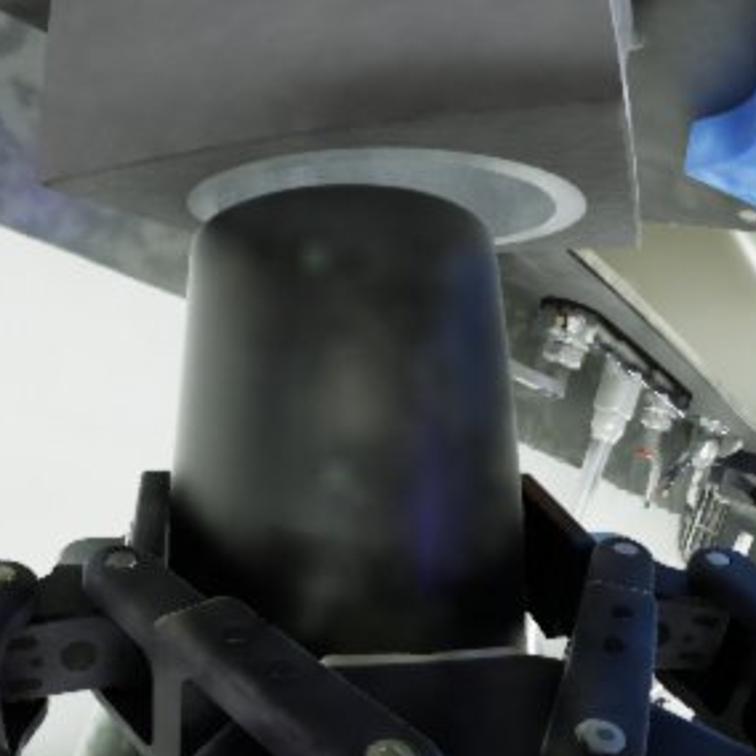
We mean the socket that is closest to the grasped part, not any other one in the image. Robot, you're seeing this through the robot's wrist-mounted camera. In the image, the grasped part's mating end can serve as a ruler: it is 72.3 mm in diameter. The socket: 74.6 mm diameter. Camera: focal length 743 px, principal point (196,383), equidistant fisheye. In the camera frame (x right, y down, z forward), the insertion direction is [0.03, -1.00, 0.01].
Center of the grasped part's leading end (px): (342,241)
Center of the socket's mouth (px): (386,212)
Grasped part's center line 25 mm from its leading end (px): (345,348)
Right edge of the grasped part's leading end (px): (488,239)
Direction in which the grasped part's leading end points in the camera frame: [0.03, -0.99, 0.17]
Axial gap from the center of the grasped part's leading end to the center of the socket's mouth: 5.2 mm
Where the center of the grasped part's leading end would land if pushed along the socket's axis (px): (342,219)
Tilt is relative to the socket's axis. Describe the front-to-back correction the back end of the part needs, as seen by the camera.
Leaning away from the camera
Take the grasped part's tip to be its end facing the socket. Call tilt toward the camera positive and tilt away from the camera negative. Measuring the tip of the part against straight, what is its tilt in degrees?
-8.9°
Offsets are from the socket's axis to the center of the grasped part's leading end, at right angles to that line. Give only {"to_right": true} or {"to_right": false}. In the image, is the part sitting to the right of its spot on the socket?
{"to_right": false}
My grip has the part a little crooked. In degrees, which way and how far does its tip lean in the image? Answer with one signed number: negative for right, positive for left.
2.3°
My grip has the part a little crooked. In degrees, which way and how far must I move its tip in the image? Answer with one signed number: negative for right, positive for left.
-2.3°
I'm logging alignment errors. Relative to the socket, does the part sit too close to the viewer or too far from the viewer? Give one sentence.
It sits too far from the viewer.
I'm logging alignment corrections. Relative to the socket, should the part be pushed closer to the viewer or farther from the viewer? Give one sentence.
It should be pushed closer to the viewer.
